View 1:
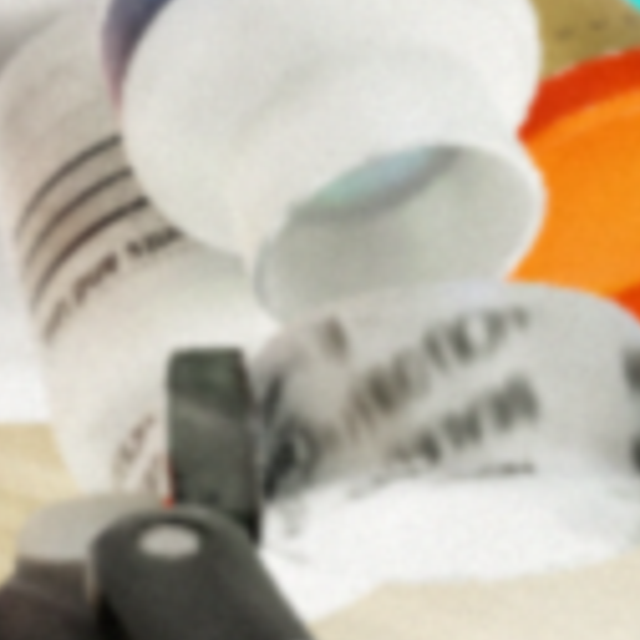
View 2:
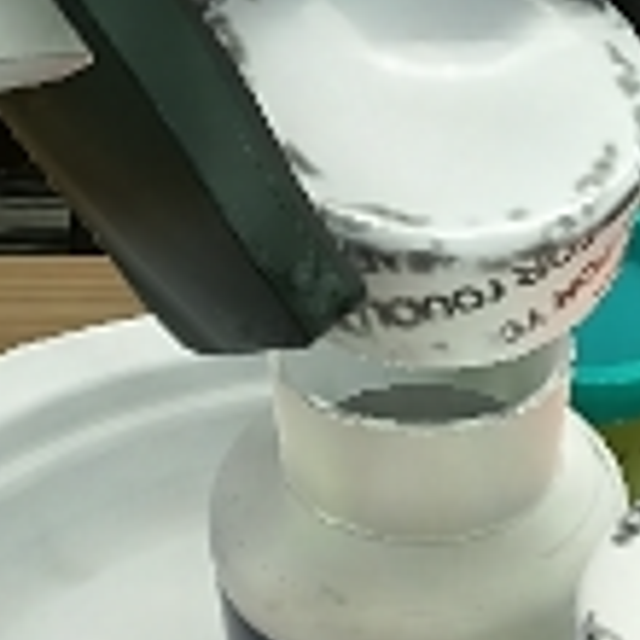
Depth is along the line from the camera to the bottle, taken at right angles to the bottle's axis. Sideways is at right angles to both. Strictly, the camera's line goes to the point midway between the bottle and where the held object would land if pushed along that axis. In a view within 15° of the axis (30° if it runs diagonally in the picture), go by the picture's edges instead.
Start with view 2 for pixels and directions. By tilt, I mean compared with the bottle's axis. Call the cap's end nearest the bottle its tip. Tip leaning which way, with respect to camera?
Away from the camera.
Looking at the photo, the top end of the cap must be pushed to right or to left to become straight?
left
